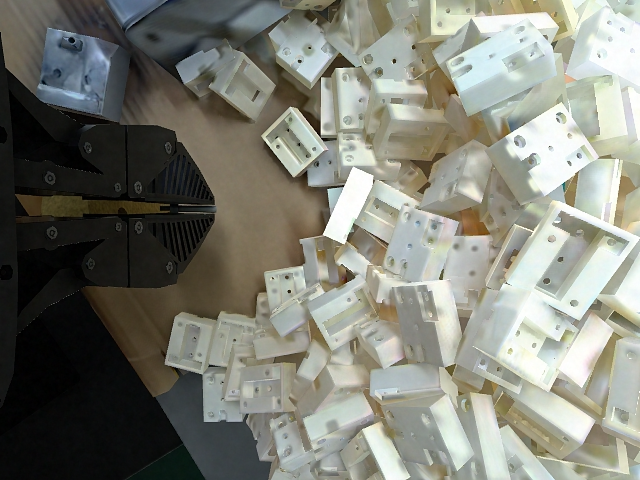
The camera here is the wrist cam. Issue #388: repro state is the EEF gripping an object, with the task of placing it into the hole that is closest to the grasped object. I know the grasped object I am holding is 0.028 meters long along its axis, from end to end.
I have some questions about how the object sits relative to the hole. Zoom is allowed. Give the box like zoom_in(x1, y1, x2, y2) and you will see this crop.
zoom_in(80, 130, 240, 290)
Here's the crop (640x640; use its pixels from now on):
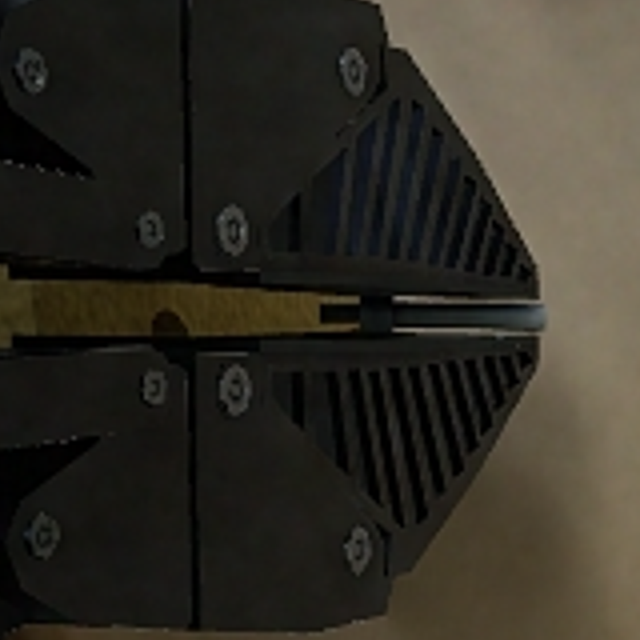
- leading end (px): [320, 312]

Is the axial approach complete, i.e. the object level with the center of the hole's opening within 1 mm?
no
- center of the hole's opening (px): [172, 341]

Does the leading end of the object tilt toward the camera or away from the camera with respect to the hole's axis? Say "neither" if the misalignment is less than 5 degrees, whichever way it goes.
toward

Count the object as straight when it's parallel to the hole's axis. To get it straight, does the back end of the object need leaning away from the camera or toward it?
Toward the camera
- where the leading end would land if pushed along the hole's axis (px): [156, 339]

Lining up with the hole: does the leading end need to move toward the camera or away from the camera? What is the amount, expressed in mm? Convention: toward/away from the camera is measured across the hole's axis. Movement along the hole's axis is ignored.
4 mm away
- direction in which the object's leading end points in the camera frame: [-0.96, -0.01, -0.29]

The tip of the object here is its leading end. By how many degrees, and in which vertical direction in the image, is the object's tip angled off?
12° up
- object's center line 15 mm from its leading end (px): [442, 316]
